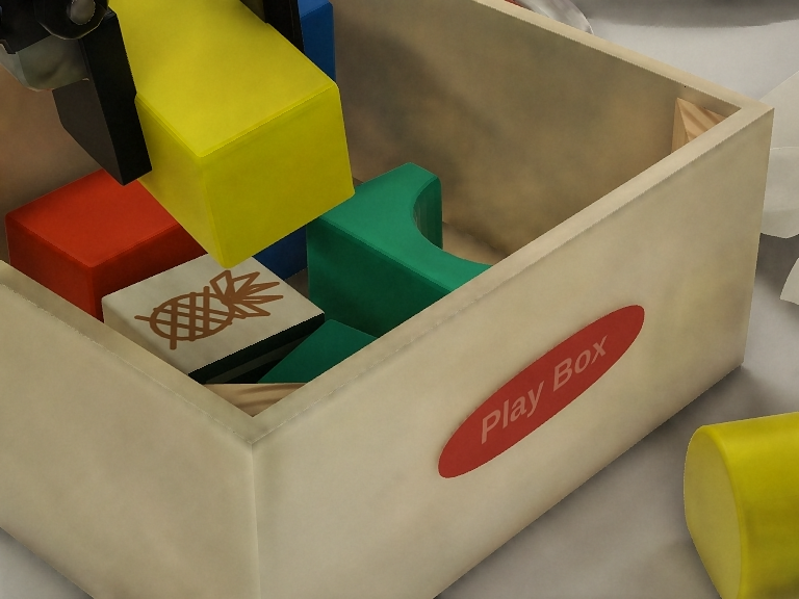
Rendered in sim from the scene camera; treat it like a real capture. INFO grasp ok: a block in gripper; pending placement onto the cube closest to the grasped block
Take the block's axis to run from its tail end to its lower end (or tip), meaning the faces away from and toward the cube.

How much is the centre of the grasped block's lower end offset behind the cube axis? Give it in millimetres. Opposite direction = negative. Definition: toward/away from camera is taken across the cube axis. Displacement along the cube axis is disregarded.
18.1
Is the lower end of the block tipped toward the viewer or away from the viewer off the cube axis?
away
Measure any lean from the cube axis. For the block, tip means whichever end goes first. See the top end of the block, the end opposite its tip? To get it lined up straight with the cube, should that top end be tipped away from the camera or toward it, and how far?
Away from the camera, 13.8 degrees.
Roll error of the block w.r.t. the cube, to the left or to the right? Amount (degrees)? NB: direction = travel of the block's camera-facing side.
left, 0.3°
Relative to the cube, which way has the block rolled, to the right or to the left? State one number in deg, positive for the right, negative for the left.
-0.3
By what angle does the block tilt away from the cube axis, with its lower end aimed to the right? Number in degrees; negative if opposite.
4.4
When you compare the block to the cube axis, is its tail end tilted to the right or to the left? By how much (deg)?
left, 4.4°
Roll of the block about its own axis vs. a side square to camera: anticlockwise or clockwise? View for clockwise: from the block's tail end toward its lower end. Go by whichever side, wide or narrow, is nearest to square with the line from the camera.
anticlockwise
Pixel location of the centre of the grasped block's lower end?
(200, 143)
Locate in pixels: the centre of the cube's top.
(212, 303)
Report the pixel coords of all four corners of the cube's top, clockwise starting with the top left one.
(97, 295), (235, 238), (328, 311), (185, 375)
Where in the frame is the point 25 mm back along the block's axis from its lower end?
(180, 42)
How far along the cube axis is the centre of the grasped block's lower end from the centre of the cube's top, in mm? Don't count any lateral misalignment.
23.8 mm
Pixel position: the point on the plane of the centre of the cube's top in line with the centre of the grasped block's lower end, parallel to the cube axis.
(209, 249)
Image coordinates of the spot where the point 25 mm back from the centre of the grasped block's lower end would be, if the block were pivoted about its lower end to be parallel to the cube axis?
(190, 22)
